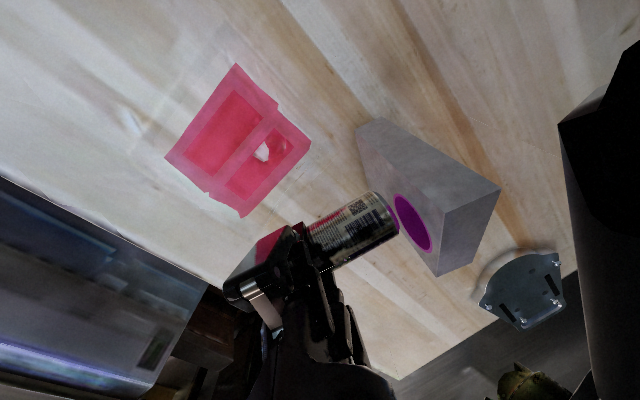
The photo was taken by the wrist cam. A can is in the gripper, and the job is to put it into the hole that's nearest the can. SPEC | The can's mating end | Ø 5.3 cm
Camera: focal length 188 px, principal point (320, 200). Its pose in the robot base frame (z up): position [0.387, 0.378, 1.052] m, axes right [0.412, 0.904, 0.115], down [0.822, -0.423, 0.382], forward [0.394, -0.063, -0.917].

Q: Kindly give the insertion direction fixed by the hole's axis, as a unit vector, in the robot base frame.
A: [0.00, 1.00, 0.00]
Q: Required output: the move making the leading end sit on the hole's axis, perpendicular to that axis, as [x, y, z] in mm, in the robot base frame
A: [16.4, 0.0, 11.9]
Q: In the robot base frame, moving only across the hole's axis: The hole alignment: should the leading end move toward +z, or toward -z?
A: +z
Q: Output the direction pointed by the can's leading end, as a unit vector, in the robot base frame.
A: [-0.08, 1.00, -0.04]
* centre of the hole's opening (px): (410, 222)
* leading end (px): (386, 210)
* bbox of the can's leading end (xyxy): [373, 190, 400, 230]
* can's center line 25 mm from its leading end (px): (365, 222)
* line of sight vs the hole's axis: 73°
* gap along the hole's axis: 15 mm
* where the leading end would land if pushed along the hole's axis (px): (400, 204)
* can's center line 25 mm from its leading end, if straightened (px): (363, 220)
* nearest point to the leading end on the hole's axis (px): (396, 228)
